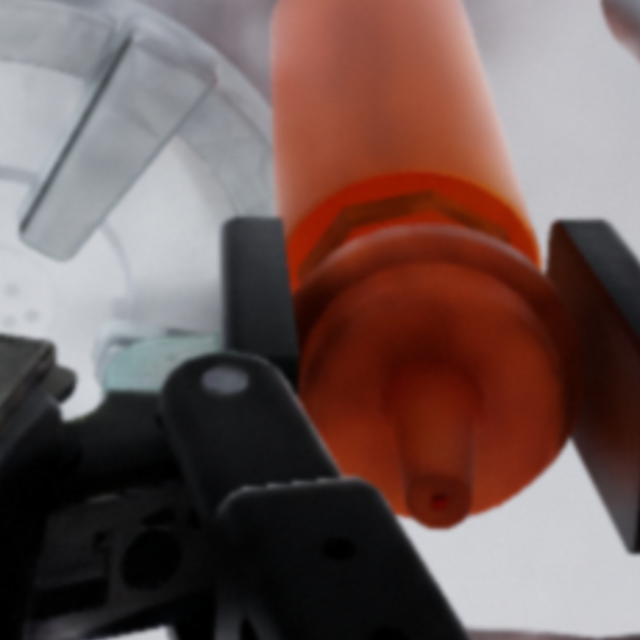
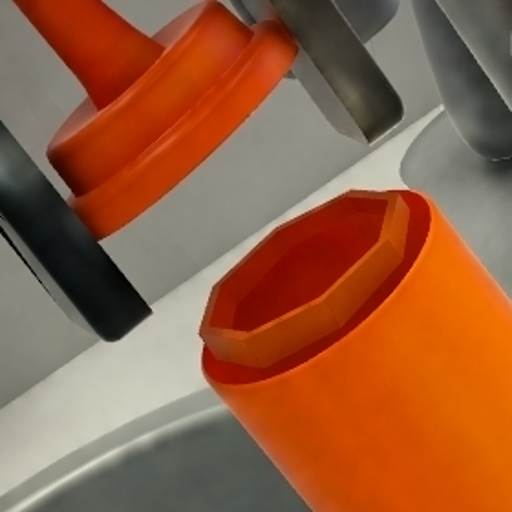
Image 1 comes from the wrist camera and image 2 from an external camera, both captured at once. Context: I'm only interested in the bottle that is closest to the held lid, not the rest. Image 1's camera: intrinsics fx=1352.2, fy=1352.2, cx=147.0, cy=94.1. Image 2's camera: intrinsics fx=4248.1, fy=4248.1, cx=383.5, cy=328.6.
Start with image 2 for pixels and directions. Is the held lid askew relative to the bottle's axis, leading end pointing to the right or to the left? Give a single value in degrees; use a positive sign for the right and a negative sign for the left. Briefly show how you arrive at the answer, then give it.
Leading end at [195, 147]
20 mm back along its center line: [85, 22]
If it were straight, that would be at [102, 16]
The difference has a component of 17.5 px to the left
At about 8.42 px/mm, that's 17.5 / 8.42 = 2.1 mm
Its rear end leans asin(2.1 / 20) = 6° that way, so its leading end points to the right
Answer: 6
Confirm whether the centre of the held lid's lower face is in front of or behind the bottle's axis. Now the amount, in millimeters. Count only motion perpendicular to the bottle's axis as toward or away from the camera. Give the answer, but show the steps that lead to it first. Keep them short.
Image 2: leading end at [195, 147], bottle at [297, 263]
Image 1: leading end at [424, 362], bottle at [410, 298]
Let g be the gap along the axis, d the offset away from image 2's camera, and s the offset to the right in image 2
s ≈ -2.0 mm
In image 2 it looks 18.5 mm out along the axis: 0.94 g + 0.35 d = 18.5
In image 1 it looks 7.5 mm out along the axis: 0.57 g - 0.75 d + 0.33 s = 7.5
Solving: g = 18.5 mm, d = 3.2 mm
Answer: 3.2 mm behind
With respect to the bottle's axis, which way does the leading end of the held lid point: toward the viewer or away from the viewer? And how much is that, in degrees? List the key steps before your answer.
If it were straight, the held lid would be seen about 71° from end-on
It's seen about 83° from end-on
Its rear end leans 83 - 71 = 12° away from the viewer, so its leading end points toward the viewer
Answer: 12 deg toward
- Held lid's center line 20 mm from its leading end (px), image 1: [444, 444]
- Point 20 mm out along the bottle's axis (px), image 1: [438, 394]
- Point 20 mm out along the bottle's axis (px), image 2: [207, 135]
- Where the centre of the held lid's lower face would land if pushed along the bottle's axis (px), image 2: [278, 265]
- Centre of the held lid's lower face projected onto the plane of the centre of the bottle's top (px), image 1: [400, 276]
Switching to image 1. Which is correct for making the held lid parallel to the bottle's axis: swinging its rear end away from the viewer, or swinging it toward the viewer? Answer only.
Away
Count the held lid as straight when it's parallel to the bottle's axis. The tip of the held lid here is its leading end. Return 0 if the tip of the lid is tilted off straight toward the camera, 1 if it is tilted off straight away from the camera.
1
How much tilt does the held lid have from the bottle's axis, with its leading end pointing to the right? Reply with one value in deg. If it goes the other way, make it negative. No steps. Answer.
1
